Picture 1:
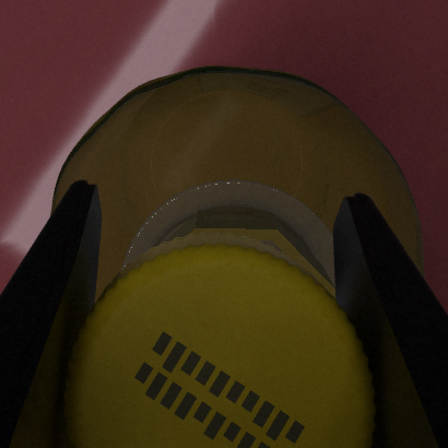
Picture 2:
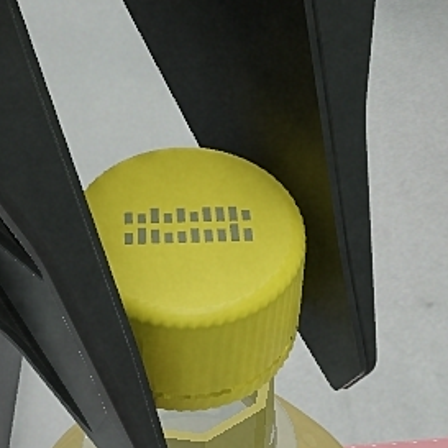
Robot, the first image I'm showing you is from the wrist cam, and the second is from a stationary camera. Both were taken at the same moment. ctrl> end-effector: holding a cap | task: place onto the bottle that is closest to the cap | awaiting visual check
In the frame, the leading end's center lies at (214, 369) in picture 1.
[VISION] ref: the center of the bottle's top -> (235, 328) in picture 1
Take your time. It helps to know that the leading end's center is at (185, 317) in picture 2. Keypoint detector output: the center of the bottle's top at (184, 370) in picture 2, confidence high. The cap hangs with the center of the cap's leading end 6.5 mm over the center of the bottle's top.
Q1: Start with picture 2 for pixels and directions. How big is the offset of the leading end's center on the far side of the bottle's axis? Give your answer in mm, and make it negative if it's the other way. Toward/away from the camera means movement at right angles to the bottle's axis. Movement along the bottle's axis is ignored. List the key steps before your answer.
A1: Picture 2: leading end at (185, 317), bottle at (184, 370)
Picture 1: leading end at (214, 369), bottle at (235, 328)
Let g be the gap along the axis, d the offset away from picture 2's camera, and s the offset to the right in picture 2
s ≈ 0.5 mm
In picture 2 it looks 7.4 mm out along the axis: 0.66 g + 0.75 d = 7.4
In picture 1 it looks -2.8 mm across the axis (right is positive): -0.59 d - 0.81 s = -2.8
Solving: g = 6.6 mm, d = 4.1 mm
Final answer: 4.1
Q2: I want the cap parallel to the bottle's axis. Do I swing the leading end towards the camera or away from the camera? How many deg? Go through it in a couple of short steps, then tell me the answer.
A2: Leading end at (185, 317)
10 mm back along its center line: (185, 272)
If it were straight, that would be at (182, 267)
The difference has a component of 5.6 px towards the camera
At about 5.12 px/mm, that's 5.6 / 5.12 = 1.1 mm
Its rear end leans asin(1.1 / 10) = 6° that way, so its leading end points away from the camera
Final answer: Towards, 6°
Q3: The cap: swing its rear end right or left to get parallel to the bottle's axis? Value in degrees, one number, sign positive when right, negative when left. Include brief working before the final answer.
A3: Leading end at (185, 317)
10 mm back along its center line: (185, 272)
If it were straight, that would be at (182, 267)
The difference has a component of 2.9 px right
At about 7.37 px/mm, that's 2.9 / 7.37 = 0.4 mm
Its rear end leans asin(0.4 / 10) = 2° that way, so its leading end points left
Final answer: -2
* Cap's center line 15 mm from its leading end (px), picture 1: (217, 396)
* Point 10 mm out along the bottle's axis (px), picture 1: (237, 350)
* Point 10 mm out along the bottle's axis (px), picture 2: (182, 322)
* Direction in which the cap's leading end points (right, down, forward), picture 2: [-0.03, 0.64, 0.76]
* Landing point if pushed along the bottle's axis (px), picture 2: (187, 348)
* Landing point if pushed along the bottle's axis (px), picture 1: (214, 353)
